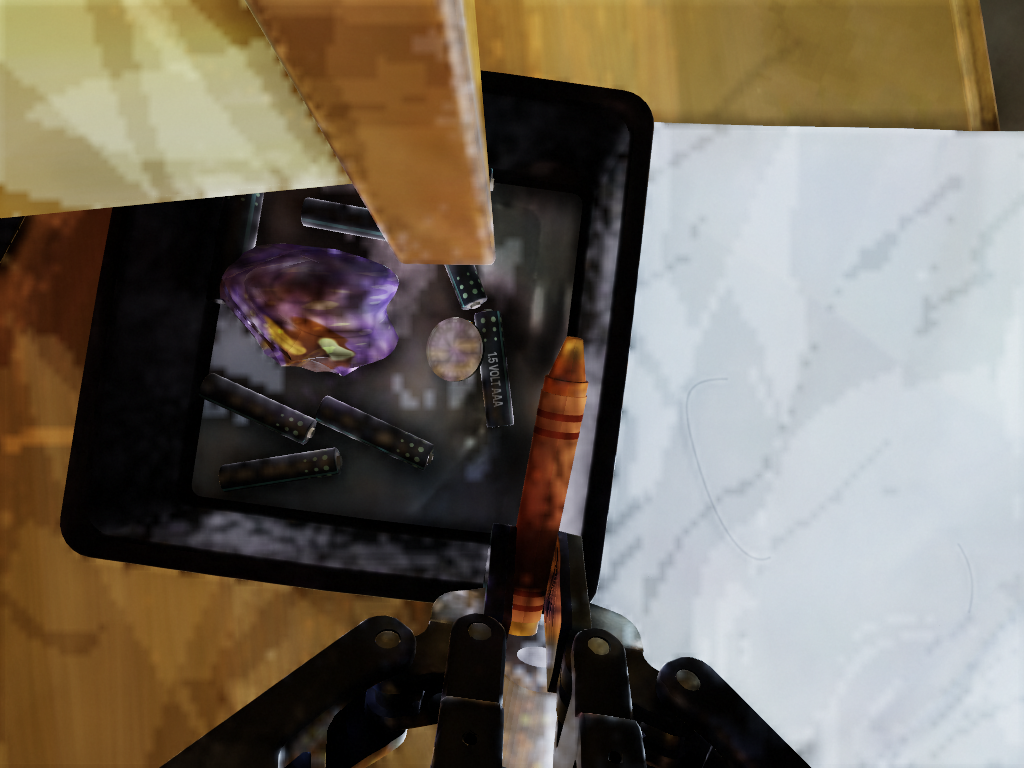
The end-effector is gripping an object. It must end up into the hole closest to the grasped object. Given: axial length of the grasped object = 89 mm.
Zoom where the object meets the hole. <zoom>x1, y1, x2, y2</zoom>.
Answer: <zoom>420, 470, 640, 690</zoom>
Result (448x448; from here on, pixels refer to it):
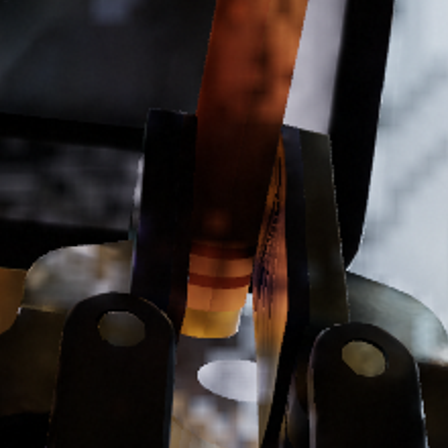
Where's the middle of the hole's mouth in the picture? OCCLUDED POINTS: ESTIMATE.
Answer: (243,380)
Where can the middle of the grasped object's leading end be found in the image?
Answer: (198,326)
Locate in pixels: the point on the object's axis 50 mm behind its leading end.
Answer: (259,15)
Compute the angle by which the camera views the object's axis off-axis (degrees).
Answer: 51°
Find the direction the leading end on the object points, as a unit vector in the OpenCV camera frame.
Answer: [-0.16, 0.92, 0.35]
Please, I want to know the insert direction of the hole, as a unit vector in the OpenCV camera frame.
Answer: [-0.14, 0.89, 0.44]
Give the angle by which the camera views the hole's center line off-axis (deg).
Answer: 44°
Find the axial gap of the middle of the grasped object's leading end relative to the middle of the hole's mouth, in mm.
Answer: 13.1 mm
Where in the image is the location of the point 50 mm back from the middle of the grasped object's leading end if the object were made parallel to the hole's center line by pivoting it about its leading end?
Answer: (253,35)
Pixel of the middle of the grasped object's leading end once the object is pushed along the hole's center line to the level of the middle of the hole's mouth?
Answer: (185,393)
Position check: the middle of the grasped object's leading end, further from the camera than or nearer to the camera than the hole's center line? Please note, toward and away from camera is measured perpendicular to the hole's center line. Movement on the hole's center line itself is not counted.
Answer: nearer
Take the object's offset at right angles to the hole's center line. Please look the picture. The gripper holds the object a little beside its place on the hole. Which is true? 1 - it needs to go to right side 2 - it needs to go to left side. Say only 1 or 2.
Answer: 1
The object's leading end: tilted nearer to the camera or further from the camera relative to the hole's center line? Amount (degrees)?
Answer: nearer, 6°
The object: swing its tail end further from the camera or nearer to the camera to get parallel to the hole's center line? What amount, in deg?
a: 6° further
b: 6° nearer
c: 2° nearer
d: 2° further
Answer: b
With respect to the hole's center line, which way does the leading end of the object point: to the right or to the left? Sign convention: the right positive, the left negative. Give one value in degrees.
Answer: 0
